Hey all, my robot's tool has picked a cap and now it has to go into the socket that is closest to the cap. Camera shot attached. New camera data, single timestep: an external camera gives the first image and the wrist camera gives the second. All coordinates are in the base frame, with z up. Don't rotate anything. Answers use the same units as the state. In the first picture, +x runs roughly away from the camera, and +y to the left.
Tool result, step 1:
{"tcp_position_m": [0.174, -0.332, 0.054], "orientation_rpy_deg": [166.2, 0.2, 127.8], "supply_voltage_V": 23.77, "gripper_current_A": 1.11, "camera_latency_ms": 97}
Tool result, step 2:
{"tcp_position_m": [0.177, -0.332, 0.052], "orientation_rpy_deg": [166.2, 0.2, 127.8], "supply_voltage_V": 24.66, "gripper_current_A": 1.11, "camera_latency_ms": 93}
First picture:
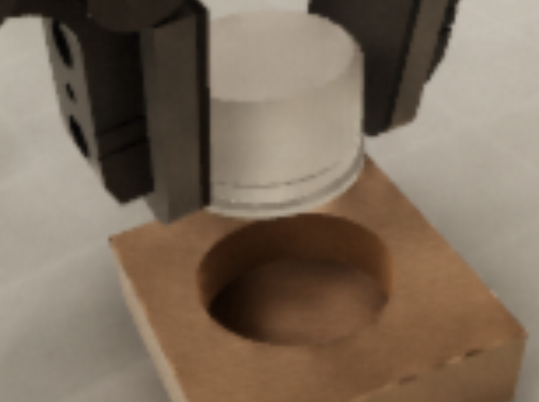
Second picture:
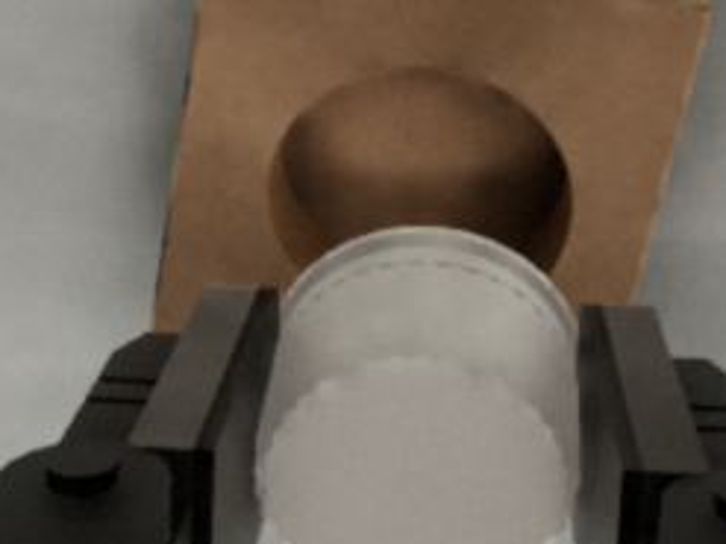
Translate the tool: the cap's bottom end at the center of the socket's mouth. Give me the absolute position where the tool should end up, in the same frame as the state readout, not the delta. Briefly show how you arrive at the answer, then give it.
Now at [0.177, -0.332, 0.052]
Move by [-0.002, -0.004, -0.024]
x: 0.177 - 0.002 = 0.175
y: -0.332 - 0.004 = -0.336
z: 0.052 - 0.024 = 0.028
Answer: [0.175, -0.336, 0.028]
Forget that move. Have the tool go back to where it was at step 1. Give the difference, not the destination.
[-0.003, 0.000, 0.002]
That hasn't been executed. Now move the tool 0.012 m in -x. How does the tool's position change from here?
[-0.012, 0.000, 0.000]
